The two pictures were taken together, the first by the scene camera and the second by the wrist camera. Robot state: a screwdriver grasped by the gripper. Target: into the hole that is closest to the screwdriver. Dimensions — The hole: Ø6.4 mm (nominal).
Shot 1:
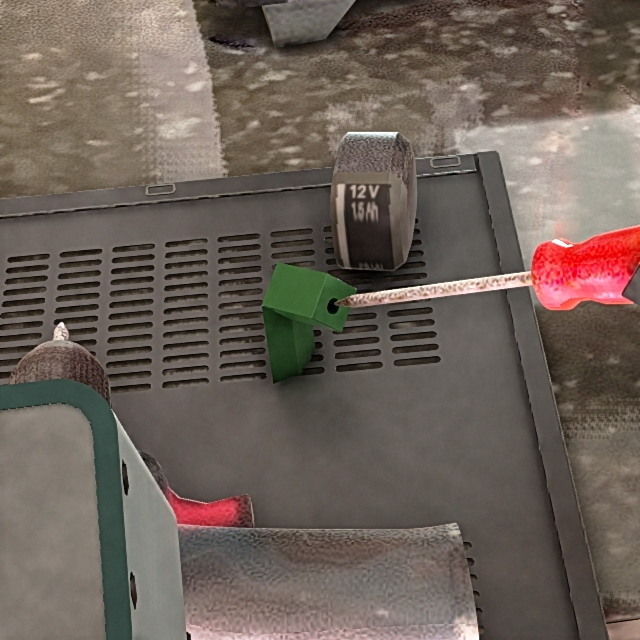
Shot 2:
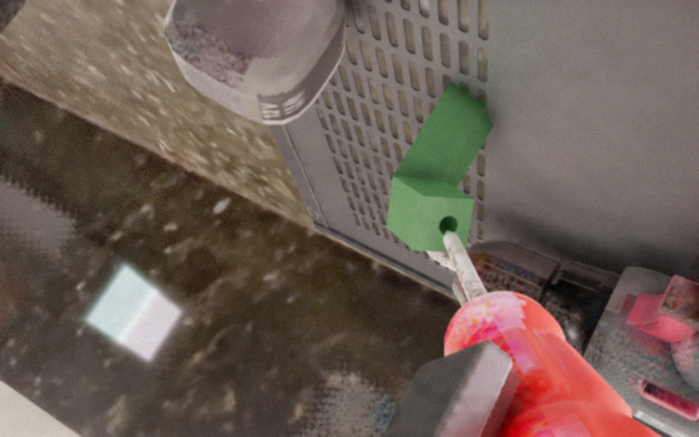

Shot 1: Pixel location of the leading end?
(335, 303)
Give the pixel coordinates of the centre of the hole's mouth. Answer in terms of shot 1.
(333, 306)
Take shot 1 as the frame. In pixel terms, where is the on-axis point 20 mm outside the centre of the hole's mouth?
(371, 315)
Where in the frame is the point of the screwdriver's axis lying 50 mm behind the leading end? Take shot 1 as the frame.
(445, 289)
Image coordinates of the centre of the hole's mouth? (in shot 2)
(448, 225)
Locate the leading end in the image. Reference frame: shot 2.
(447, 232)
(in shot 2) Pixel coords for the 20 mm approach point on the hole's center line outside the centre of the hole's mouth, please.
(475, 244)
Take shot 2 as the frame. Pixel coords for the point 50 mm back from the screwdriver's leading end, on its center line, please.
(470, 281)
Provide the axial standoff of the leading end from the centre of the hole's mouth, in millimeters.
2.0 mm
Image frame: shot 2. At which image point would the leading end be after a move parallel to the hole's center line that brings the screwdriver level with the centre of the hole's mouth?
(445, 230)
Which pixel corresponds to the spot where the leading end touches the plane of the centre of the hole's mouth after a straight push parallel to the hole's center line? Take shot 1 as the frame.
(331, 302)
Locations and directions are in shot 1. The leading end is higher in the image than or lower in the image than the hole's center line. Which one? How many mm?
Higher, 1.1 mm
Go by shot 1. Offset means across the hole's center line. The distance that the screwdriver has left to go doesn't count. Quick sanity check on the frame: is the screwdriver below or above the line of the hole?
Above
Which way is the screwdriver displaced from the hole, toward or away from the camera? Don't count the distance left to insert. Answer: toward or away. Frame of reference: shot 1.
toward
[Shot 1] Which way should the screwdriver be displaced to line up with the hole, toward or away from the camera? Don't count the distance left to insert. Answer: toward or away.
away
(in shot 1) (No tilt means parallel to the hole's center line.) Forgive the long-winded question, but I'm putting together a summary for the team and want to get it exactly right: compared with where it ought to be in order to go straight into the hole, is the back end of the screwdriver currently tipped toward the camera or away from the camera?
Away
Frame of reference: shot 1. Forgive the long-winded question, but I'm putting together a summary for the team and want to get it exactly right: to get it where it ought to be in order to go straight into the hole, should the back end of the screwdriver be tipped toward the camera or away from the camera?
Toward
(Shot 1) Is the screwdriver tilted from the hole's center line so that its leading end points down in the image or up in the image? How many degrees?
Down, 16°
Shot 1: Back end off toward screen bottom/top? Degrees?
Toward screen top, 16°
